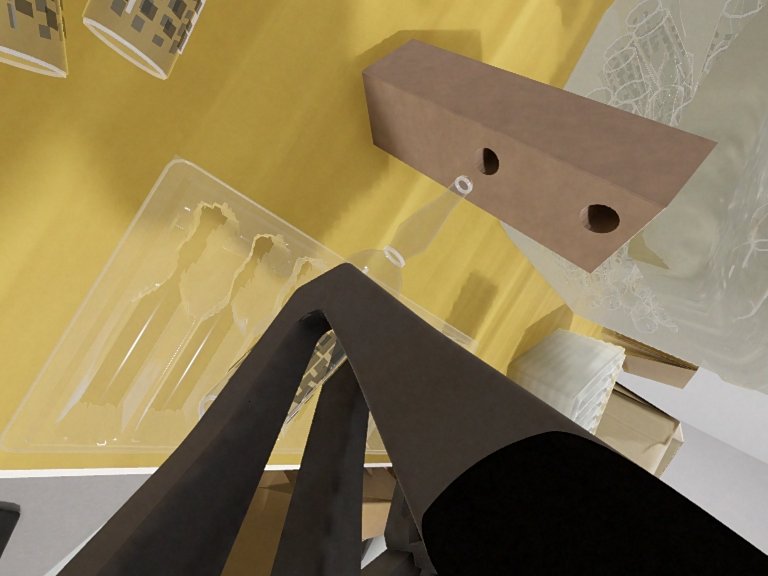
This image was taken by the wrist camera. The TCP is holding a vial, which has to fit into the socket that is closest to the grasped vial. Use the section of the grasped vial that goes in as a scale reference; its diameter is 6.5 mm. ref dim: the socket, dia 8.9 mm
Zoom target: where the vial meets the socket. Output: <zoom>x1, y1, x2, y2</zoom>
<zoom>370, 120, 550, 300</zoom>
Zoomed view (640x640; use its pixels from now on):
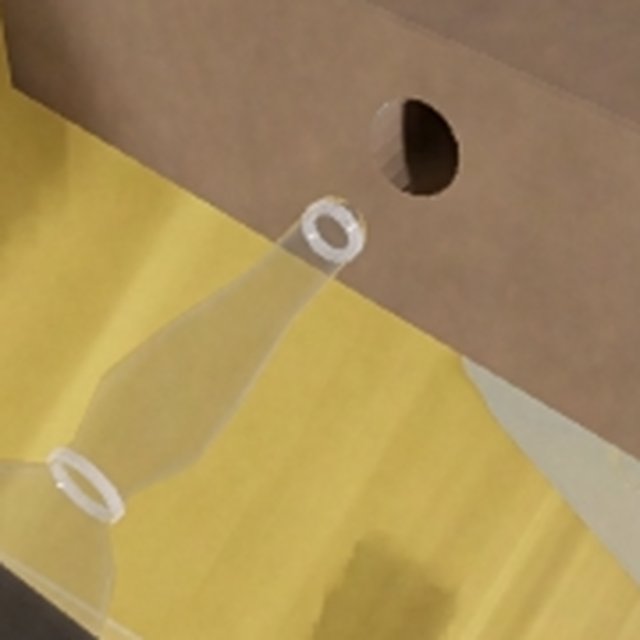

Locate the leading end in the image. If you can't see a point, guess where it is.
(354, 208)

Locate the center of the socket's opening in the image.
(413, 149)

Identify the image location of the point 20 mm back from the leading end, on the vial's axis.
(192, 375)

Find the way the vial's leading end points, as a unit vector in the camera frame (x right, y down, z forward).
[0.67, -0.71, 0.22]

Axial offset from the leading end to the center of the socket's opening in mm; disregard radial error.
12 mm

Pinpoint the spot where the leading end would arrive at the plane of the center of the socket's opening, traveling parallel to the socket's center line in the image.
(446, 128)

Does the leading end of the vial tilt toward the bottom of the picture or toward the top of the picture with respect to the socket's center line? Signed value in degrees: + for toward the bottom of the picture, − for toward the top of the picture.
-4

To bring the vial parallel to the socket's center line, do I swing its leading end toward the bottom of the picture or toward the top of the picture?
Down

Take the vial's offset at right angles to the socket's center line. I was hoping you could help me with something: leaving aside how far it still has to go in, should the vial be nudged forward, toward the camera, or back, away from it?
back

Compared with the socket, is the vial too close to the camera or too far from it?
Too close
